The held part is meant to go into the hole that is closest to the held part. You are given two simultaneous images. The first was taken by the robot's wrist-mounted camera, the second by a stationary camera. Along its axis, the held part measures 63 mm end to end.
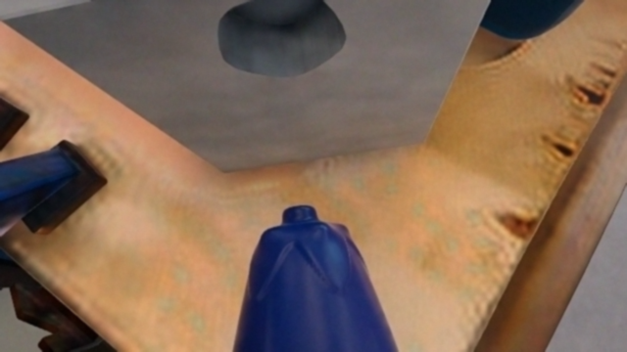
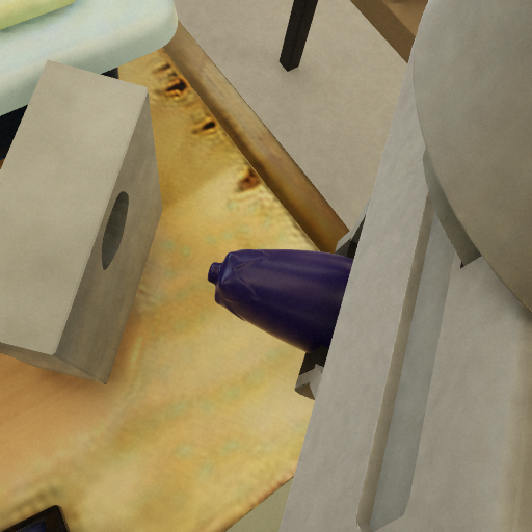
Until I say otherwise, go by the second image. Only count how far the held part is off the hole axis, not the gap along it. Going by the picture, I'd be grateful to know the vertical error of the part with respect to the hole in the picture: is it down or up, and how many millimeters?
Down, 5.2 mm

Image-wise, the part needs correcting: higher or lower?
Higher

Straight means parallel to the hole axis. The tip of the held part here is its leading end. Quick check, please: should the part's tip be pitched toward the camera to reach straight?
No

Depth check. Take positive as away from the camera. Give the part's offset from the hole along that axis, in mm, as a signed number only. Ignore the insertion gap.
+10.7

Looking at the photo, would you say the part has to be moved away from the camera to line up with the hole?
No

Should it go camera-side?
Yes.
